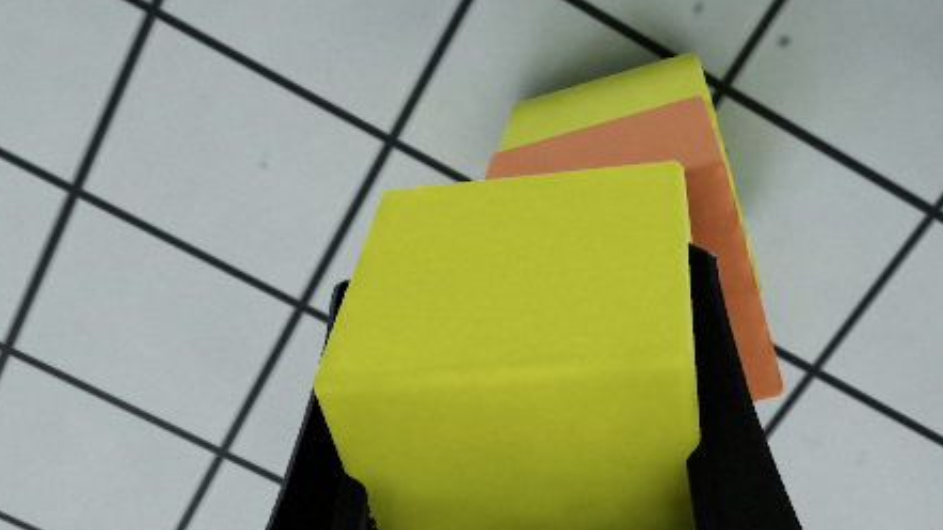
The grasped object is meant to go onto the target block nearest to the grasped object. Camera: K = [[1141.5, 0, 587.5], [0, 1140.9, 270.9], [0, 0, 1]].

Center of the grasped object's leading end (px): (554, 295)
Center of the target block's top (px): (630, 317)
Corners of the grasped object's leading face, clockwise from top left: (380, 186), (682, 155), (709, 391), (446, 411)
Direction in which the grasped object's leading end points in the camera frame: [0.05, -0.59, 0.81]
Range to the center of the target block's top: 14.8 cm
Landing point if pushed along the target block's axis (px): (556, 273)

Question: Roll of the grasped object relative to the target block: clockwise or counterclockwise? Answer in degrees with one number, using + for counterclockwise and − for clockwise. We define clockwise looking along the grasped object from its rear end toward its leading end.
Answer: -9

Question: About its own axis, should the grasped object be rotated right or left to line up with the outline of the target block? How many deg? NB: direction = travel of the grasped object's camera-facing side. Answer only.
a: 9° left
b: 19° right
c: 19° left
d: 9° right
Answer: a

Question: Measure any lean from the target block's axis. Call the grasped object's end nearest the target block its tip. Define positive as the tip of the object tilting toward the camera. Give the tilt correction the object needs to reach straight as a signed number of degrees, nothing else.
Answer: -13

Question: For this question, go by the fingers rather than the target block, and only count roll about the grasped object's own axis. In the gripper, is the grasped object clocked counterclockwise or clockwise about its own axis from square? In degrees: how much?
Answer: 1° clockwise

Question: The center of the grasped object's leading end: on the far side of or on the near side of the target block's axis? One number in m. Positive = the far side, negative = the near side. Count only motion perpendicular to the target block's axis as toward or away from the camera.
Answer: -0.0059

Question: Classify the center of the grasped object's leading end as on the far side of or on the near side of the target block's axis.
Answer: Near side

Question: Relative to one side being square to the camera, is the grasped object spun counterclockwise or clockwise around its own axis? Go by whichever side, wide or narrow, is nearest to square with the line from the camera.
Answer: Counterclockwise

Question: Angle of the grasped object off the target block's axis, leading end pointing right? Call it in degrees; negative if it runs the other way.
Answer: +1
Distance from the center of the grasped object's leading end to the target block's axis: 0.0112 m
